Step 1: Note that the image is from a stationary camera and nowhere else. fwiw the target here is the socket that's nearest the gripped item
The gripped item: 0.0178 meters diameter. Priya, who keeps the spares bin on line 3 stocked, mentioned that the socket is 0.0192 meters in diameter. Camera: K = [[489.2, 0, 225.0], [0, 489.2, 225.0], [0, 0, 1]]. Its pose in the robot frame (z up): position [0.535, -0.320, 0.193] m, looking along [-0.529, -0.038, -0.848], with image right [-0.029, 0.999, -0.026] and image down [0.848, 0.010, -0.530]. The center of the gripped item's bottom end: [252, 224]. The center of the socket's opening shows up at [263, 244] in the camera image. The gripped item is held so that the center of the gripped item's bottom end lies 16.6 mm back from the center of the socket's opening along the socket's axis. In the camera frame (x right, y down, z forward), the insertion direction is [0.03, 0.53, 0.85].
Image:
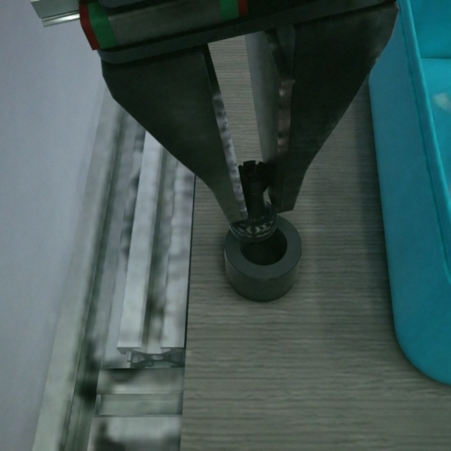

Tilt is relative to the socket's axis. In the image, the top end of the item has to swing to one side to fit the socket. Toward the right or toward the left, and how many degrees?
Toward the right, 2°

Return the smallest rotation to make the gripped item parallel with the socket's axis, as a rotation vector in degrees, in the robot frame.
[-1, 8, 0]

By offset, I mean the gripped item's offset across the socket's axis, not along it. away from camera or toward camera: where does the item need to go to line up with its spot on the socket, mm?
away from camera, 1.5 mm

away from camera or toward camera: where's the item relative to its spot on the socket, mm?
toward camera, 1.5 mm

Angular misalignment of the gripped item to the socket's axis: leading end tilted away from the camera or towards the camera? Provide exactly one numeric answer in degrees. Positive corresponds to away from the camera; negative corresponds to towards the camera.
-8

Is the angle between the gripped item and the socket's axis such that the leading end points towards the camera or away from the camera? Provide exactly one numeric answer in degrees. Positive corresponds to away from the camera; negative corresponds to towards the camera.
-8

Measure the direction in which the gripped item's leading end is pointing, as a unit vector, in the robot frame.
[0.14, 0.02, -0.99]

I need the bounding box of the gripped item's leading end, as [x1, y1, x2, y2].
[229, 207, 276, 243]

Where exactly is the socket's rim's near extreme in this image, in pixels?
[262, 265]

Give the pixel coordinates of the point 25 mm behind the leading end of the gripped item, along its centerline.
[253, 176]

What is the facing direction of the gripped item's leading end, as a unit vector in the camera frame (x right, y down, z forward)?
[0.04, 0.64, 0.76]

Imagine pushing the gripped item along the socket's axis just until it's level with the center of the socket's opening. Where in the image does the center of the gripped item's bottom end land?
[252, 246]

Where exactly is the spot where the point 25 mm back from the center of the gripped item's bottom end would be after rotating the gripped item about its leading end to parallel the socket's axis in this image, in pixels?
[254, 184]
